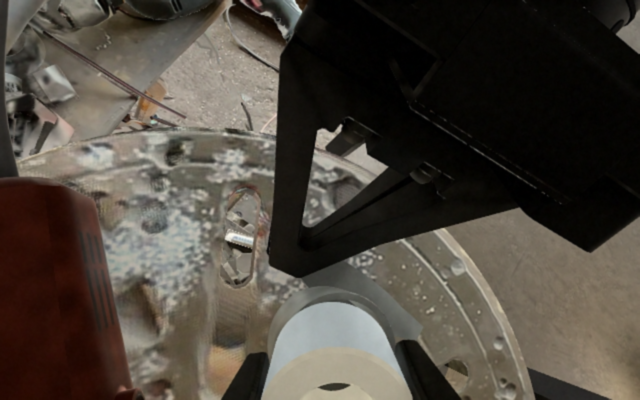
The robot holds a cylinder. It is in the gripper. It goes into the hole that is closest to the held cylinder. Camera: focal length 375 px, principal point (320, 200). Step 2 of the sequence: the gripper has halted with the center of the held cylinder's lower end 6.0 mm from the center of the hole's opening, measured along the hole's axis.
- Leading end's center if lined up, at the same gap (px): (346, 361)
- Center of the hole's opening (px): (339, 356)
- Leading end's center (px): (332, 357)

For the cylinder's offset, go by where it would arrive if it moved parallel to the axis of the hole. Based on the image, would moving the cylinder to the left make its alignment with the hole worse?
Yes

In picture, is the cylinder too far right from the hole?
No

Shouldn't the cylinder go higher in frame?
No

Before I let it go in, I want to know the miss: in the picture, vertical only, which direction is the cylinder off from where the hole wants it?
Up
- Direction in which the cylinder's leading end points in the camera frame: [0.00, -0.05, 1.00]
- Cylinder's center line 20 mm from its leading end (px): (335, 395)
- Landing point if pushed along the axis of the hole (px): (326, 352)
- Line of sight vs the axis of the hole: 23 degrees

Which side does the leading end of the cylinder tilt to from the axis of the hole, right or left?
Right

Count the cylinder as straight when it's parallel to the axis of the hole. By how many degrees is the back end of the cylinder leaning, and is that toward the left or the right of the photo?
15°, toward the left.

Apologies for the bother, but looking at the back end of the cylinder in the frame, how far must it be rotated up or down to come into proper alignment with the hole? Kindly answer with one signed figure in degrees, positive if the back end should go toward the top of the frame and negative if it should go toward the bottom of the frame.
+11°

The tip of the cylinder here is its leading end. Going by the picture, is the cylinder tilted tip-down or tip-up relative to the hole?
tip-up
